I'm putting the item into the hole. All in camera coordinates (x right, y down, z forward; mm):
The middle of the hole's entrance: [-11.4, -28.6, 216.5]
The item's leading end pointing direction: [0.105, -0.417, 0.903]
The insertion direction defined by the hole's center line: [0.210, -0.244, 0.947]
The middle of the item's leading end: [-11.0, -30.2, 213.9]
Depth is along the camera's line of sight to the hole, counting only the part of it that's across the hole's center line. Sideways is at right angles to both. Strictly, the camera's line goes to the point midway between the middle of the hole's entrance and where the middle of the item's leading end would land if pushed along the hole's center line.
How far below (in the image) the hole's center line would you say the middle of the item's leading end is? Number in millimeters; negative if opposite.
-1.6
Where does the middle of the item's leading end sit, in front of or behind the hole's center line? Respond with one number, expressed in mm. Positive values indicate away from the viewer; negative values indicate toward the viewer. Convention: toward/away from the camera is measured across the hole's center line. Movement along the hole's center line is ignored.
-1.7
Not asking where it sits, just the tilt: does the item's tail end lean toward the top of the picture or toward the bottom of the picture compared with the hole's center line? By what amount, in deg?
Down, 12°
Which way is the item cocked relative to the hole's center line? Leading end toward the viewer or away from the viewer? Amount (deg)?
Away, 1°
